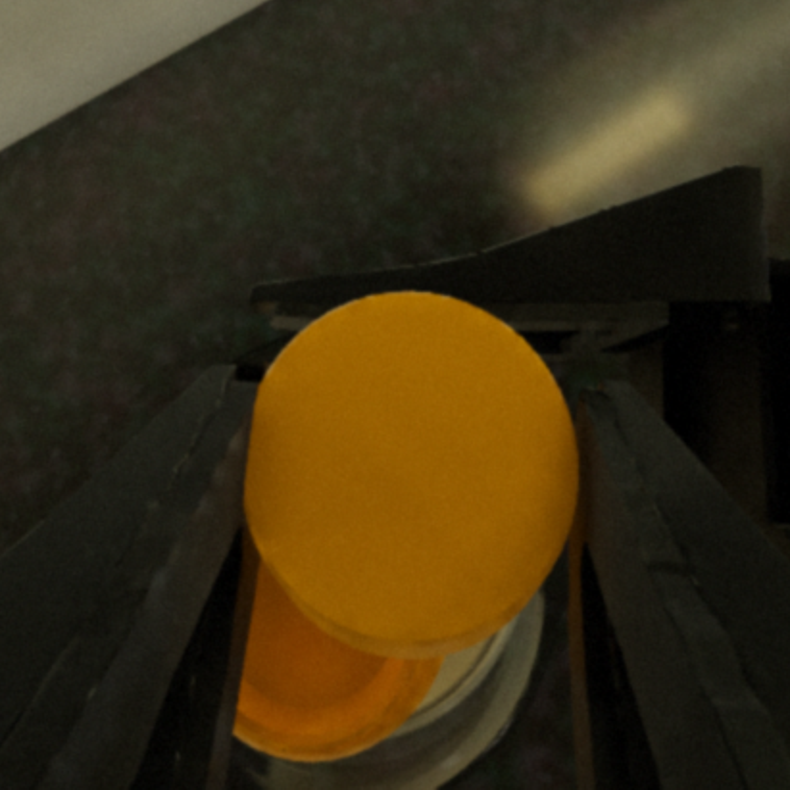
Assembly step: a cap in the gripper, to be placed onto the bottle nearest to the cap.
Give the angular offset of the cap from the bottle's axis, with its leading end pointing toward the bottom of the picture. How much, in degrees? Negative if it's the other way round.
+10
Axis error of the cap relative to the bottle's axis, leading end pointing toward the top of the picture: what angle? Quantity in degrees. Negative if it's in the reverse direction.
-10
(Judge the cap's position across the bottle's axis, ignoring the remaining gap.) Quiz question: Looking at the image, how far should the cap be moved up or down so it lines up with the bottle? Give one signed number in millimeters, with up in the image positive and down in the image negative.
-12.2 mm
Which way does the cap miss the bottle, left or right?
right
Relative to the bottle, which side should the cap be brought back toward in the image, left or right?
Left
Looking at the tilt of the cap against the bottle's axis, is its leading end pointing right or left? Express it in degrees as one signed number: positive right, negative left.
+1
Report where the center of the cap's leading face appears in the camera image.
(409, 480)
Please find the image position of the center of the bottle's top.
(306, 609)
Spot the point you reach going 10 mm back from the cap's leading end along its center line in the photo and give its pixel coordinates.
(408, 458)
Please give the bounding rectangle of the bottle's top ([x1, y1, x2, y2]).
[184, 479, 427, 753]
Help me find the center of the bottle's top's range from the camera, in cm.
12.1 cm
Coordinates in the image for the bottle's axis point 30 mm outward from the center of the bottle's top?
(277, 654)
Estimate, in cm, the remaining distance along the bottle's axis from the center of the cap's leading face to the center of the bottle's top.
Unclear when looking along the axis: about 0.40 to 1.70 cm. A side view would help.
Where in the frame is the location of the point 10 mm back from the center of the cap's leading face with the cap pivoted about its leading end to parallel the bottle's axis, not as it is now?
(411, 480)
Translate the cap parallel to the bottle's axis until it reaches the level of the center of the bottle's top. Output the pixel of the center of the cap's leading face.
(406, 481)
